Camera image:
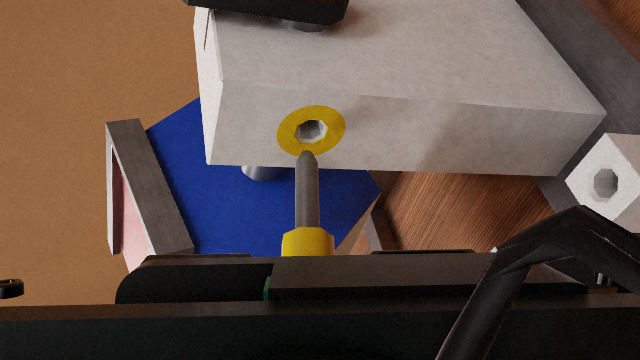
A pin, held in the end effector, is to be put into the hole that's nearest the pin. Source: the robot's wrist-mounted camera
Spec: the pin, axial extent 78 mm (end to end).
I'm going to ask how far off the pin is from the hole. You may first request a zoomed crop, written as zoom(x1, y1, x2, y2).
zoom(250, 110, 370, 230)
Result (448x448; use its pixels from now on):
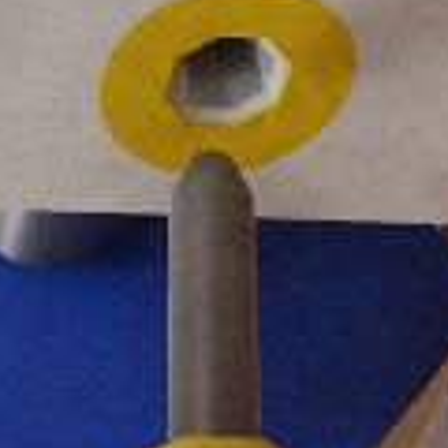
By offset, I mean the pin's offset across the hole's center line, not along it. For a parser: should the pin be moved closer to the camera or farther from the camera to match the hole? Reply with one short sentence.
It should be moved closer to the camera.
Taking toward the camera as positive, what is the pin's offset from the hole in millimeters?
-0.9 mm
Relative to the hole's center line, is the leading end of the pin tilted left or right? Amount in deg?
11 degrees right
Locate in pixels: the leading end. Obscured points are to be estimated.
(211, 161)
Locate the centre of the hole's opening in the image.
(228, 83)
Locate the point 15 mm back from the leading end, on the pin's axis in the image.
(212, 286)
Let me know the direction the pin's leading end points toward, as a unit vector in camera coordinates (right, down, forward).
[-0.02, -0.80, 0.60]
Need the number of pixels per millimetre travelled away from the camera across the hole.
7.2
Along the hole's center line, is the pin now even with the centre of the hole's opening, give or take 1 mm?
no
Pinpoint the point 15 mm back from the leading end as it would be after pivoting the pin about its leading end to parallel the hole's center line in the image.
(242, 276)
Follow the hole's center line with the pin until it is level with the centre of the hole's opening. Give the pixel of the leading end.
(194, 99)
